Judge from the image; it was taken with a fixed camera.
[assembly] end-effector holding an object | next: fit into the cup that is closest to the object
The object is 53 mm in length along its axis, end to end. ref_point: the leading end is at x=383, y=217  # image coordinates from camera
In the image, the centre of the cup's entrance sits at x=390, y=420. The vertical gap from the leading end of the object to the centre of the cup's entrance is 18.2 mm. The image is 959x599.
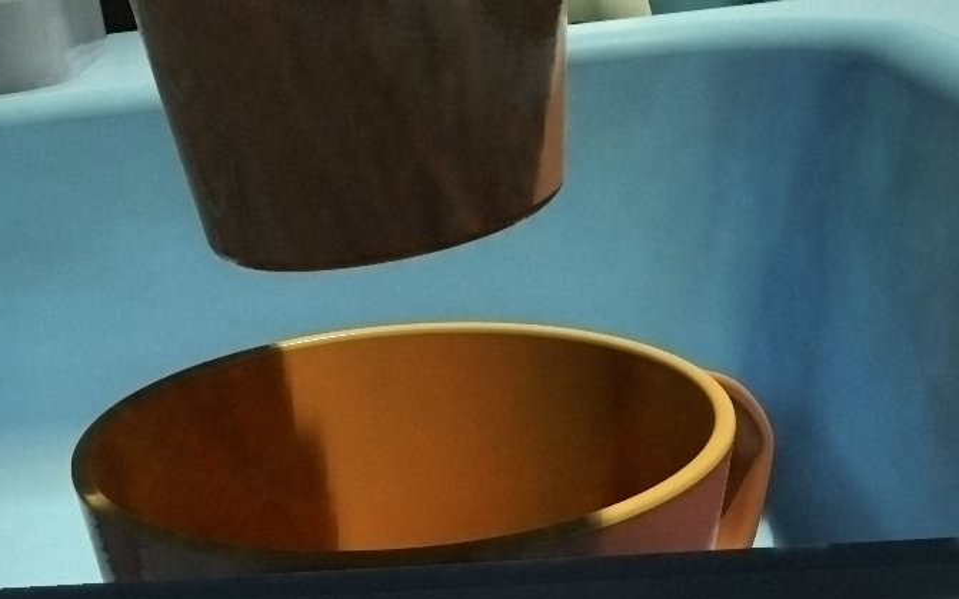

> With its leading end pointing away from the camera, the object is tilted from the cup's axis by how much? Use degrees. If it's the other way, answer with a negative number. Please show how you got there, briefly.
If it were straight, the object would be seen about 77° from end-on
It's seen about 76° from end-on
Its upper end leans 77 - 76 = 1° nearer to the camera, so its leading end points further from the camera
Answer: +1
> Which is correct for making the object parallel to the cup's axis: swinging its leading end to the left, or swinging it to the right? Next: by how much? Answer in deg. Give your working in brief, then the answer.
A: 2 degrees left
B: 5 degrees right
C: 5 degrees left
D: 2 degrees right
Leading end at x=383, y=217
10 mm back along its center line: x=365, y=99
If it were straight, that would be at x=375, y=97
The difference has a component of 10.2 px to the left
At about 12.24 px/mm, that's 10.2 / 12.24 = 0.8 mm
Its upper end leans asin(0.8 / 10) = 5° that way, so its leading end points to the right
Answer: C
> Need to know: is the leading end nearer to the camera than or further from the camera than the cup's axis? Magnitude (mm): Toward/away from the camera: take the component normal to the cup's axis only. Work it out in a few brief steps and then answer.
Leading end at x=383, y=217, cup at x=390, y=420
Gap along the axis ≈ 18.2 mm
Pushed straight in, it lands at x=396, y=417
Its miss has a component of 2.0 px further from the camera
Scale that way ≈ 3.86 px/mm
Offset = 2.0 / 3.86 = 0.5 mm
Answer: Further, 0.5 mm
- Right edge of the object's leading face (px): x=565, y=183
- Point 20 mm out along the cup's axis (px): x=375, y=198
